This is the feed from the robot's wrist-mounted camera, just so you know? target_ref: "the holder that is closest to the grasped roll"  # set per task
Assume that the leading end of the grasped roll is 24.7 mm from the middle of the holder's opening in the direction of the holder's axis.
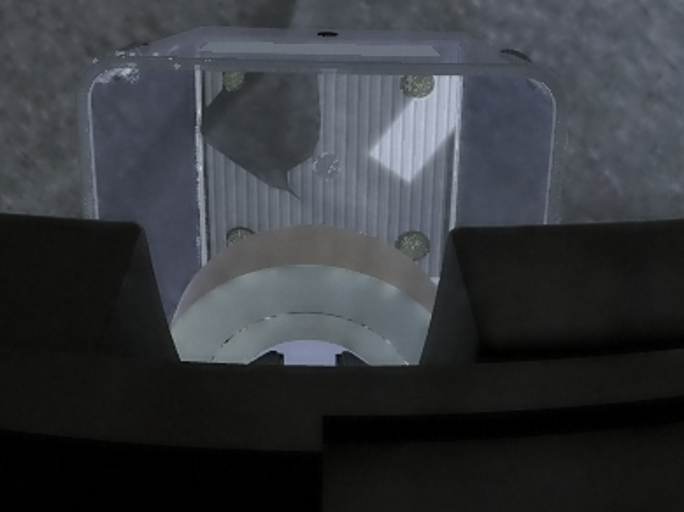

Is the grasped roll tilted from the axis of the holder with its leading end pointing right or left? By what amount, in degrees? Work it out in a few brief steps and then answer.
Leading end at (313, 351)
10 mm back along its center line: (311, 379)
If it were straight, that would be at (310, 381)
The difference has a component of 0.1 px right
At about 5.62 px/mm, that's 0.1 / 5.62 = 0.0 mm
Its rear end leans asin(0.0 / 10) = 0° that way
Answer: 0°
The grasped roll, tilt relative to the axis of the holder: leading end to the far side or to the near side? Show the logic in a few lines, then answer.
If it were straight, the grasped roll would be seen about 33° from end-on
It's seen about 30° from end-on
Its rear end leans 33 - 30 = 3° to the near side, so its leading end points to the far side
Answer: Far side
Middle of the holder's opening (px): (318, 287)
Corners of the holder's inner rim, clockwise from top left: (84, 66), (559, 75), (519, 455), (120, 444)
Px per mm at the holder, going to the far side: 4.0
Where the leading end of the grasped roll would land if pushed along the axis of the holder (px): (317, 289)
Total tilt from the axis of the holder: 3°
